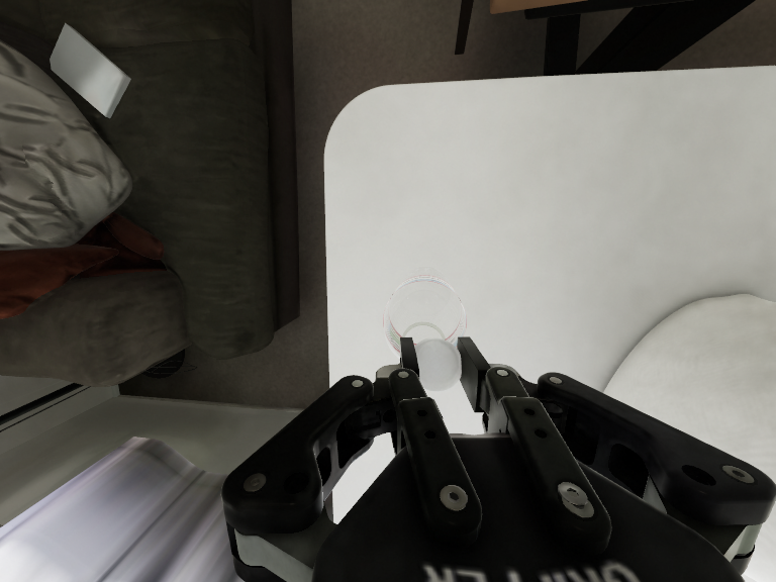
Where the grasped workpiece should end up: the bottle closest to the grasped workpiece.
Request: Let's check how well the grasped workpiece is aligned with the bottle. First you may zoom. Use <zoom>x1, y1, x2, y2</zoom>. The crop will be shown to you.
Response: <zoom>370, 300, 480, 410</zoom>
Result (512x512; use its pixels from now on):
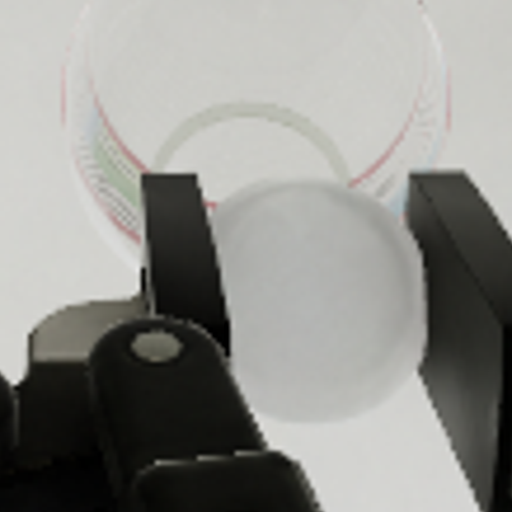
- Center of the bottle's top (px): [248, 233]
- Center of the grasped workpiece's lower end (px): [297, 292]
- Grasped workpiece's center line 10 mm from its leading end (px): [311, 302]
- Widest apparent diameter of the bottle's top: 181 px
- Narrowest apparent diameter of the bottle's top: 167 px
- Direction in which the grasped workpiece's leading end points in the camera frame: [-0.01, 0.13, 0.99]
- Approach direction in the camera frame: [0.13, -0.18, 0.97]
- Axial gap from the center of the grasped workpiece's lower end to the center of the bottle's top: 0.60 cm
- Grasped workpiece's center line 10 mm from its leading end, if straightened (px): [299, 329]
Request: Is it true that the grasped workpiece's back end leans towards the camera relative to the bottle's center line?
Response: Yes
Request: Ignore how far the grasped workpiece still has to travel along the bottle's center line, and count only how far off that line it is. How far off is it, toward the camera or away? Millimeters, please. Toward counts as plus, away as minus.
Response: -5.0 mm
